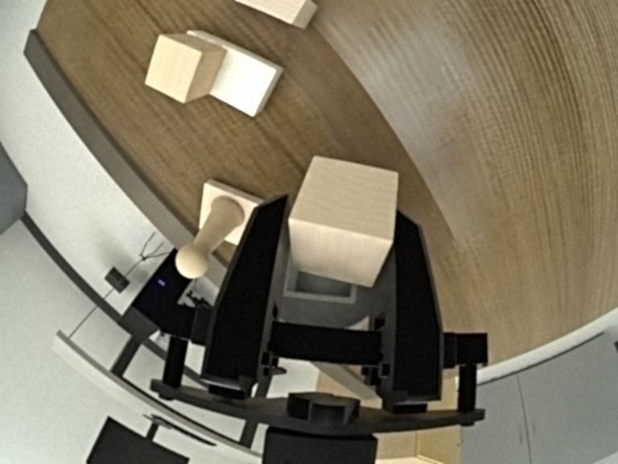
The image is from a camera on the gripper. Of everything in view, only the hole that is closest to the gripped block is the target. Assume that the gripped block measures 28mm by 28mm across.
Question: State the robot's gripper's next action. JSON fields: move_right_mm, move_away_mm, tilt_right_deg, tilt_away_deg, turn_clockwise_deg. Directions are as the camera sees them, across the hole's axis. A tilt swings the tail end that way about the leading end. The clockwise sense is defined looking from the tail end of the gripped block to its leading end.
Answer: {"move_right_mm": -9.0, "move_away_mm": 5.4, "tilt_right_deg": -10, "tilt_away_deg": -8, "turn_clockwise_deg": -6}
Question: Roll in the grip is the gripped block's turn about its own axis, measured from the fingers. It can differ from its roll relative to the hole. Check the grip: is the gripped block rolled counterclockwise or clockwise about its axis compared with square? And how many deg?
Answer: Clockwise, 8.7°
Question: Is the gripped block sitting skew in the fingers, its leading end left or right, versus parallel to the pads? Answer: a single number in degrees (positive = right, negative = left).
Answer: 1.7
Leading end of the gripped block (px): (340, 245)
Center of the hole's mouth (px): (321, 263)
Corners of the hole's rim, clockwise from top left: (296, 233), (356, 237), (350, 297), (286, 290)
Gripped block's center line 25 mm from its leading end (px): (348, 199)
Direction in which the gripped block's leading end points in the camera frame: [0.00, 0.58, 0.81]
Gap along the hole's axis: 29.1 mm
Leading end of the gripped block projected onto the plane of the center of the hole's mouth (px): (343, 270)
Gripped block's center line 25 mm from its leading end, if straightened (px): (335, 211)
